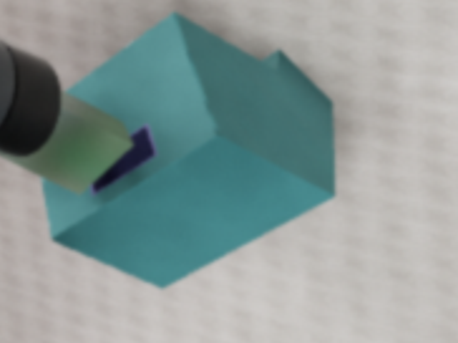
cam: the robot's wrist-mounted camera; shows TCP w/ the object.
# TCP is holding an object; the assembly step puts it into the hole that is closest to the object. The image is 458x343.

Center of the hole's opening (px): (120, 159)
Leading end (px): (101, 158)
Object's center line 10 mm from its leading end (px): (74, 144)
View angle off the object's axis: 48°
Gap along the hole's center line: 4.5 mm
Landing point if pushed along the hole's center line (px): (113, 164)
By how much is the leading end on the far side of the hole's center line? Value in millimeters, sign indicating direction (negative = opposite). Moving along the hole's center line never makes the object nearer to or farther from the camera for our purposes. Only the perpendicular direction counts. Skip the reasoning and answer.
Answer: +1.6
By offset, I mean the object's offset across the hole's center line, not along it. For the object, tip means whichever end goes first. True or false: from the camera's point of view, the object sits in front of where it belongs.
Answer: False
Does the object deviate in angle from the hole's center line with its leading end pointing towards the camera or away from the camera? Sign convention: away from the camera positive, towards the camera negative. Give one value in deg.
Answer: 0
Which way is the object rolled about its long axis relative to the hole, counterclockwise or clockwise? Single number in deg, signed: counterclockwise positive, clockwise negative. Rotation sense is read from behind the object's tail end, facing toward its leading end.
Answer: +11
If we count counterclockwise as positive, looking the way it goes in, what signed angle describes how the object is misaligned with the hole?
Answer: 11°
